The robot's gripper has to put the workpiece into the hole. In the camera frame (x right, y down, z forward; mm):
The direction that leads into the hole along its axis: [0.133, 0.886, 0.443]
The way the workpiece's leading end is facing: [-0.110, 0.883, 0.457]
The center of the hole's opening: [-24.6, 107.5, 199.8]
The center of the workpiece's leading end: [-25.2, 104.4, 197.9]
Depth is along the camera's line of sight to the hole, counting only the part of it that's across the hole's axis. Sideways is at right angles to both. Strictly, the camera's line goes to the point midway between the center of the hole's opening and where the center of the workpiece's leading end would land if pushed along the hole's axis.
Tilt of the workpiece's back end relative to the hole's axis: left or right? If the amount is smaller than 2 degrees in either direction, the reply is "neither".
right
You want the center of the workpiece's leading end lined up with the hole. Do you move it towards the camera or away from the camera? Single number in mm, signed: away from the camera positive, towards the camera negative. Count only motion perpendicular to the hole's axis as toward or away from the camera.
0.3
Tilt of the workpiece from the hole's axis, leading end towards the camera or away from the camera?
away
